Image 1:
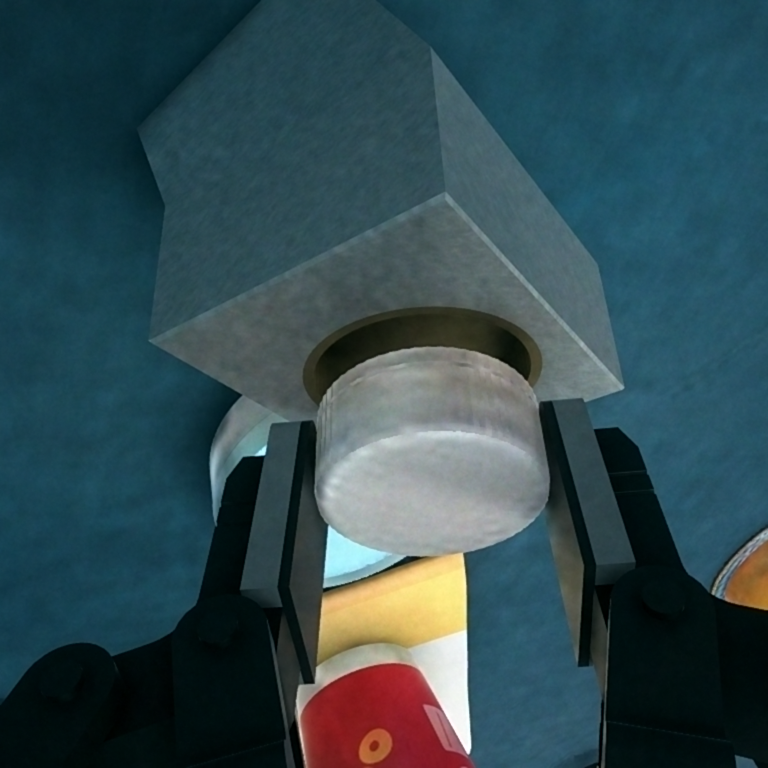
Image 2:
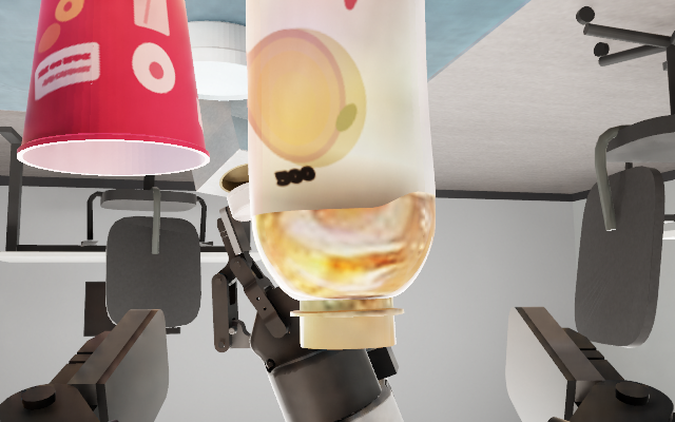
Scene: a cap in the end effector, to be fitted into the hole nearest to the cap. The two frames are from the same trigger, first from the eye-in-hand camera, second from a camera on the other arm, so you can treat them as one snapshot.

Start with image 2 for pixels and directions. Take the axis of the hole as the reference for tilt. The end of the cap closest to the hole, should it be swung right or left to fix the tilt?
It should be swung right.
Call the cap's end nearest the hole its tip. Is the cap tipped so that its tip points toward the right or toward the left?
Its tip points toward the left.
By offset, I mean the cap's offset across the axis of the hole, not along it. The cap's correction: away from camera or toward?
Toward the camera.
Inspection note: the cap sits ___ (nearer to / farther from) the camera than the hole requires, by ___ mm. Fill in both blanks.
Farther from, 2 mm
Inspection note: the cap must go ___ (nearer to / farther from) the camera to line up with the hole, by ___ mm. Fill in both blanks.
Nearer to, 2 mm
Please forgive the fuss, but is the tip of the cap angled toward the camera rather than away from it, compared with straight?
Yes
